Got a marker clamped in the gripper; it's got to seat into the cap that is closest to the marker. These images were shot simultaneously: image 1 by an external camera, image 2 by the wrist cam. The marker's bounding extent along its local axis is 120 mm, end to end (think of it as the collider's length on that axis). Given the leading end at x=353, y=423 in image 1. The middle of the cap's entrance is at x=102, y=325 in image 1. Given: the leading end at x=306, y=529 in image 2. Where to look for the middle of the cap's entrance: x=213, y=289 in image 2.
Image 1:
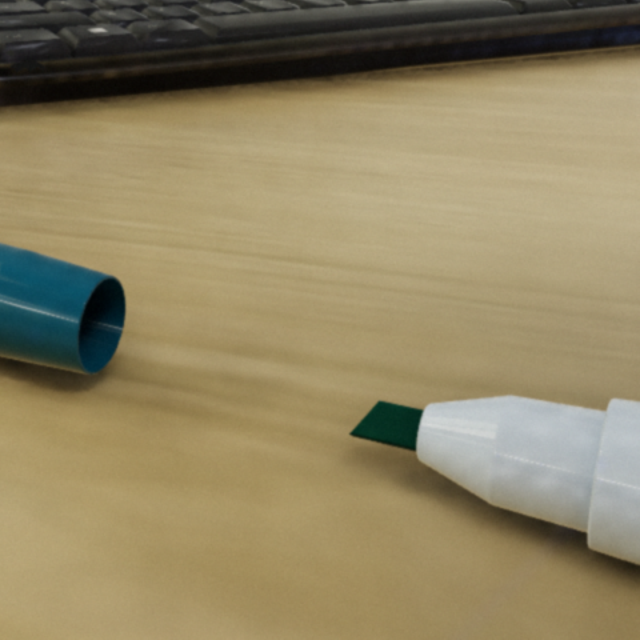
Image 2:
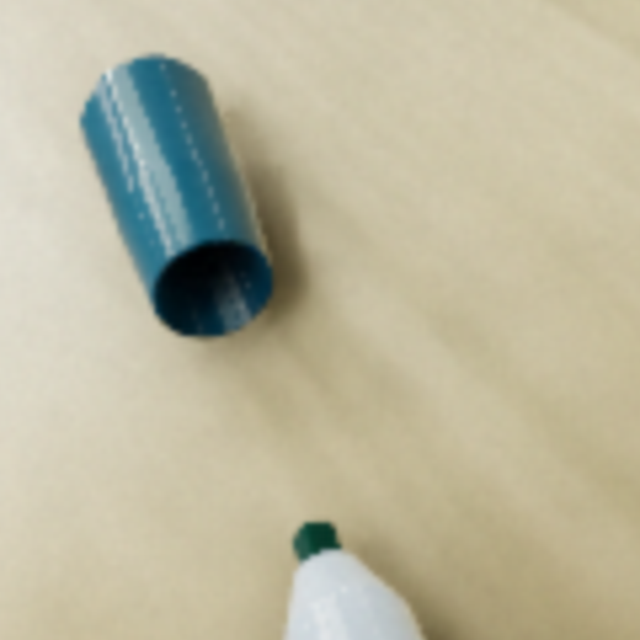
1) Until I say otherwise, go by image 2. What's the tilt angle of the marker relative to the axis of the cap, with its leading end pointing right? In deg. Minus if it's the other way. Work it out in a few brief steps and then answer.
Leading end at x=306, y=529
10 mm back along its center line: x=332, y=599
If it were straight, that would be at x=335, y=602
The difference has a component of 2.8 px left
At about 10.63 px/mm, that's 2.8 / 10.63 = 0.3 mm
Its rear end leans asin(0.3 / 10) = 2° that way, so its leading end points right
Answer: +2
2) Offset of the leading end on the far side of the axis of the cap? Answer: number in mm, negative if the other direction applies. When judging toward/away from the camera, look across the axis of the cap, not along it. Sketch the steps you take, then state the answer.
Image 2: leading end at x=306, y=529, cap at x=213, y=289
Image 1: leading end at x=353, y=423, cap at x=102, y=325
Let g be the gap along the axis, d the offset away from image 2's camera, and s the offset to the right in image 2
s ≈ 0.0 mm
In image 2 it looks 25.0 mm out along the axis: 0.65 g + 0.76 d = 25.0
In image 1 it looks 3.9 mm across the axis (down is positive): 0.95 d - 0.32 s = 3.9
Solving: g = 33.7 mm, d = 4.1 mm
Answer: +4.1
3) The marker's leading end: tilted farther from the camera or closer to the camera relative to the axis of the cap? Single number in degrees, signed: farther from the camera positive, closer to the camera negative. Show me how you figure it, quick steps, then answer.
If it were straight, the marker would be seen about 48° from end-on
It's seen about 45° from end-on
Its rear end leans 48 - 45 = 3° closer to the camera, so its leading end points farther from the camera
Answer: +3
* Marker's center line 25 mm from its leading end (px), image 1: x=604, y=482
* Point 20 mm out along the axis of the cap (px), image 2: x=259, y=409
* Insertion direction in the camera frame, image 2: [-0.36, -0.52, 0.77]
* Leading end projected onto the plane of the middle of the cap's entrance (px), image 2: x=223, y=316
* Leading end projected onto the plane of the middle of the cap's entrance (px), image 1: x=99, y=354
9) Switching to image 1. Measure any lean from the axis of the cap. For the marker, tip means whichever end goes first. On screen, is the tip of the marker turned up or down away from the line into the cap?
down
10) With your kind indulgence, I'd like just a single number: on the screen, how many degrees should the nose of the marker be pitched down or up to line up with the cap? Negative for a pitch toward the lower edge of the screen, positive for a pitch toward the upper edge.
+2°
